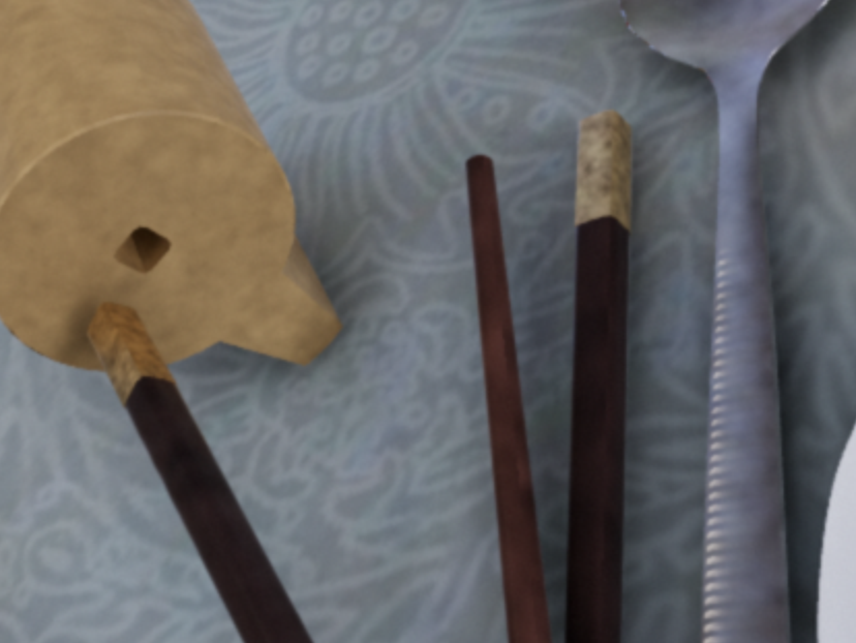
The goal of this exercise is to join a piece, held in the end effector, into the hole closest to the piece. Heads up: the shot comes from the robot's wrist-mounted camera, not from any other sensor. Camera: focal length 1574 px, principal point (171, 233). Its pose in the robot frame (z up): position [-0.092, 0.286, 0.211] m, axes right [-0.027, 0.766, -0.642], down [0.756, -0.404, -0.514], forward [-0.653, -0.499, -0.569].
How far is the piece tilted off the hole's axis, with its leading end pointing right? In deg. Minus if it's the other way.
-5
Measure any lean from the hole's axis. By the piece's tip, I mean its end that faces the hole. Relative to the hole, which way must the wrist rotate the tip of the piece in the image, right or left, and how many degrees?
Right, 5 degrees
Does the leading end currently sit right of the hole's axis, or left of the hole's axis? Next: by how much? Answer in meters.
Left, 0.009 m
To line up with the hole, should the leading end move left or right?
Right
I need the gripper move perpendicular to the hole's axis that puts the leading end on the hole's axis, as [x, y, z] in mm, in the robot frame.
[-3.6, 9.9, 1.4]
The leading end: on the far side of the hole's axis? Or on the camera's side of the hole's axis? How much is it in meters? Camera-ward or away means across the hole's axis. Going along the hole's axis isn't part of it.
Far side, 0.006 m
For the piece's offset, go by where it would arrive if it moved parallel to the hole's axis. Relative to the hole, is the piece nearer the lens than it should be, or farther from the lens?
Farther
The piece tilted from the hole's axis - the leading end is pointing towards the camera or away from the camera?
Away
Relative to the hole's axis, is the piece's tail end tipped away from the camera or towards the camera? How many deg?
Towards, 4 degrees
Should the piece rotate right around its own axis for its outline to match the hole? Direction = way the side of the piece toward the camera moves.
Yes
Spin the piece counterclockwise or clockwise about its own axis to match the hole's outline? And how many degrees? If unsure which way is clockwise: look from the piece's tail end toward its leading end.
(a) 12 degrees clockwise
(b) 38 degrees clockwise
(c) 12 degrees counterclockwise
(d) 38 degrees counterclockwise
a
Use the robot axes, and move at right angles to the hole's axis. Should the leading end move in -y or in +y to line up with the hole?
+y
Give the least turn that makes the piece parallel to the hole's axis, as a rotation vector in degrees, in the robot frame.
[0, 1, -7]
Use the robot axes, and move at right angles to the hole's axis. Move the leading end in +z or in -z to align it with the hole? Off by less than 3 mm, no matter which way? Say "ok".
ok
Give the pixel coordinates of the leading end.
(110, 319)
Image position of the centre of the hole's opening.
(142, 250)
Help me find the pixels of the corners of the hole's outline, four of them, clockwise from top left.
(139, 223), (175, 243), (146, 276), (110, 257)
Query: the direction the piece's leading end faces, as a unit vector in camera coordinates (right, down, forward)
[-0.31, -0.49, 0.82]
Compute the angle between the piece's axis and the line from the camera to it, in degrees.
37 degrees
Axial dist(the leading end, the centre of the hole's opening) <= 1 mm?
No
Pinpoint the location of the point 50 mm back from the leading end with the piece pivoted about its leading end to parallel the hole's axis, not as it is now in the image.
(185, 543)
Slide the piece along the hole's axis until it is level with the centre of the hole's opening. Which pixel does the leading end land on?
(102, 295)
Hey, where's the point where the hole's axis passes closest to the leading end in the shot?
(151, 273)
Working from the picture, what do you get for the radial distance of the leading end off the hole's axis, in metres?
0.011 m
